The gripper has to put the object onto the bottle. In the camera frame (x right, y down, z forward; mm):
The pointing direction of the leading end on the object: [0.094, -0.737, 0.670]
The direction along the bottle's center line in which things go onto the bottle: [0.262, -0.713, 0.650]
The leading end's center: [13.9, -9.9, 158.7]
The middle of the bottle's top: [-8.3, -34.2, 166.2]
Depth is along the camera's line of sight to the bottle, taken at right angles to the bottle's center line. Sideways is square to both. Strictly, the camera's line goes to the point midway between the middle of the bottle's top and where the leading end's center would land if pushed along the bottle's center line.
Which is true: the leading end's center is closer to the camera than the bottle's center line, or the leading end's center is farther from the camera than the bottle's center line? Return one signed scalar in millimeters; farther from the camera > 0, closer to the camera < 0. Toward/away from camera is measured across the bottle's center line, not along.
2.9
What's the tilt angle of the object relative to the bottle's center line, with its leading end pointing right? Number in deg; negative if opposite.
-9
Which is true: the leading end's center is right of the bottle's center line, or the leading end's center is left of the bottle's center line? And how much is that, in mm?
29.3 mm right
